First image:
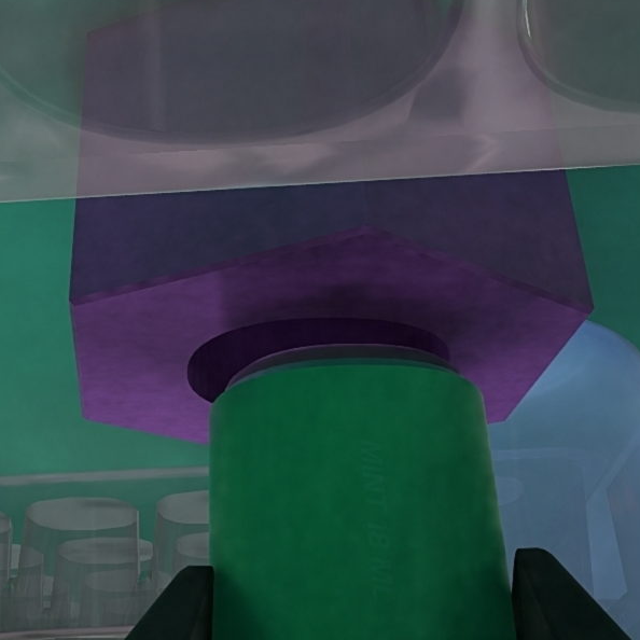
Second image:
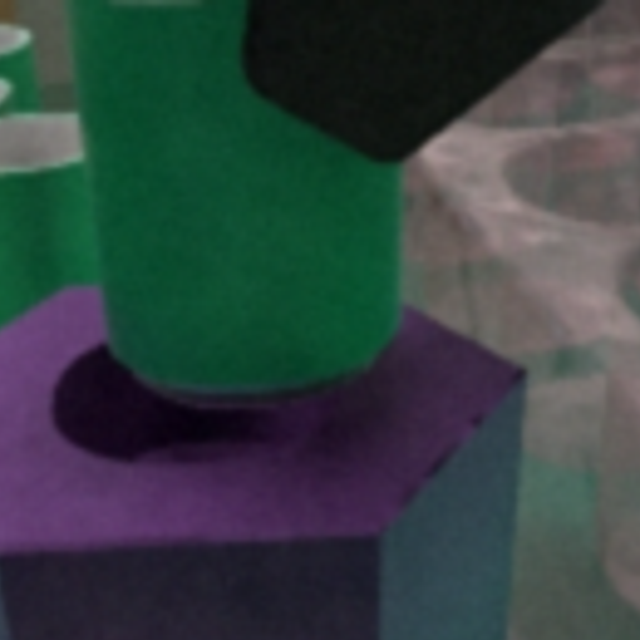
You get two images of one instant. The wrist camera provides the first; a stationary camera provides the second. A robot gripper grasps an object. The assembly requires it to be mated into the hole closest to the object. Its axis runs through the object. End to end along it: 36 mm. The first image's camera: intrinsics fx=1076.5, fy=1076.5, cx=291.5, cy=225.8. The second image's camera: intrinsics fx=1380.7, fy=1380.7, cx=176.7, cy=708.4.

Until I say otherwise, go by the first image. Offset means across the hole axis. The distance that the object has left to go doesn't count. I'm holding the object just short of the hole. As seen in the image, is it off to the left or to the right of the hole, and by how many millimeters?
To the right, 2.8 mm
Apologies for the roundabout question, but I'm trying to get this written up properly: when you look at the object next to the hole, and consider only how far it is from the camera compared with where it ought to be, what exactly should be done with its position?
Move it farther from the camera
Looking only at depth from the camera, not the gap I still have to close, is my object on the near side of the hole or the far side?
It's on the near side.
